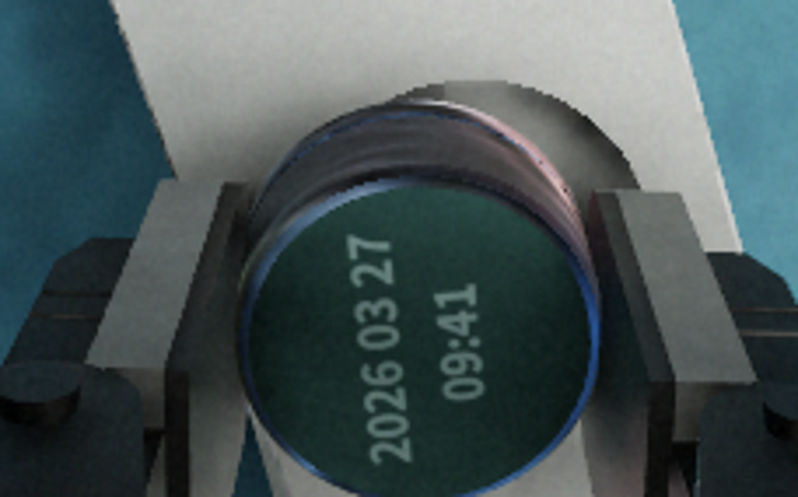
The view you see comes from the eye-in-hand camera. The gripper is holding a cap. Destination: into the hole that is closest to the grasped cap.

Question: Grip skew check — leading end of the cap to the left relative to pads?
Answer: yes

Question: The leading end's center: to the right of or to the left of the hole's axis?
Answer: left
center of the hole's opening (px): (471, 250)
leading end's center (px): (413, 261)
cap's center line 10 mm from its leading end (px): (417, 314)
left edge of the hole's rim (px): (293, 269)
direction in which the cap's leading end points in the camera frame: [0.00, -0.27, 0.96]
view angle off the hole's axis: 24°
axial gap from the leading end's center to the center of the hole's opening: 1 mm
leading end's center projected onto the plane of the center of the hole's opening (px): (413, 255)
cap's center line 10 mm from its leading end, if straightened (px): (417, 313)
